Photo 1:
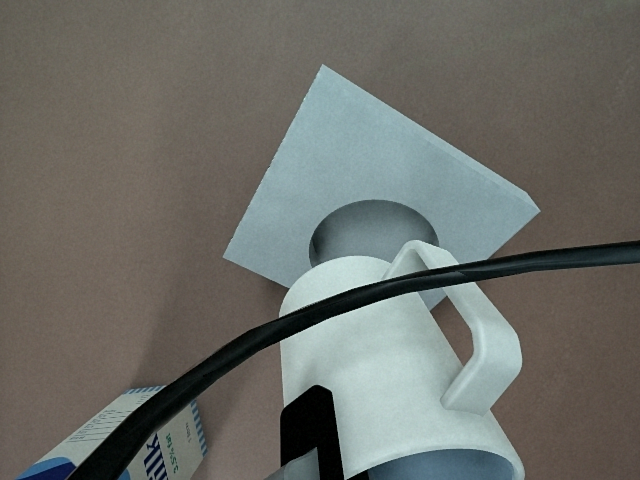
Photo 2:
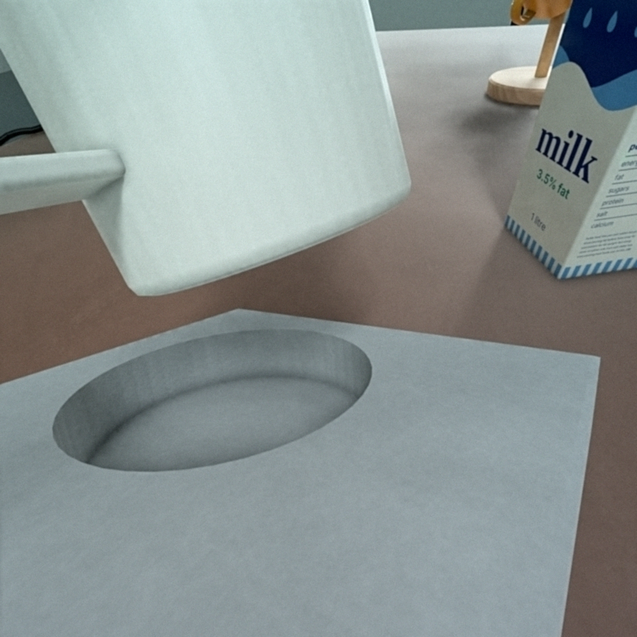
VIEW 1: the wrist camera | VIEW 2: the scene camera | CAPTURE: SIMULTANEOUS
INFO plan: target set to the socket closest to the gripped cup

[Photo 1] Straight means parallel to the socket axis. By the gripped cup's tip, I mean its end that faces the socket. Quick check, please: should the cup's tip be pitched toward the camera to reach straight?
Yes
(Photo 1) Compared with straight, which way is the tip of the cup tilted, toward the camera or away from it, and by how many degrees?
Away from the camera, 3°
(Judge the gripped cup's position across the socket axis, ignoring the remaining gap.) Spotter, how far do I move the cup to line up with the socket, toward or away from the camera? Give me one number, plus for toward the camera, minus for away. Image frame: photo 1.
+14.2 mm
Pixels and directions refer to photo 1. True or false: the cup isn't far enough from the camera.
False
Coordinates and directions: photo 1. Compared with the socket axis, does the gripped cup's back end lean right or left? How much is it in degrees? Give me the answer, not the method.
14 deg right
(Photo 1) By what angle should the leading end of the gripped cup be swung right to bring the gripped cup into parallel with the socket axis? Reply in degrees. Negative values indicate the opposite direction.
14
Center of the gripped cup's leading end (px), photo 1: (347, 310)
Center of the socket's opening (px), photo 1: (372, 256)
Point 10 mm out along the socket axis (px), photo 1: (373, 266)
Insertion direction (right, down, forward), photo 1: [0.09, -0.58, 0.81]
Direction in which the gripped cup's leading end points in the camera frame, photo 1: [-0.15, -0.51, 0.85]
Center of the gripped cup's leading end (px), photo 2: (275, 244)
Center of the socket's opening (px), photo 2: (225, 374)
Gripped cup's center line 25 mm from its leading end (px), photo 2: (241, 154)
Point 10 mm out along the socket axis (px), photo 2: (220, 340)
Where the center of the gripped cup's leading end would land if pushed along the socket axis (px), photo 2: (288, 352)
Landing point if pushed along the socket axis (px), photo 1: (348, 273)
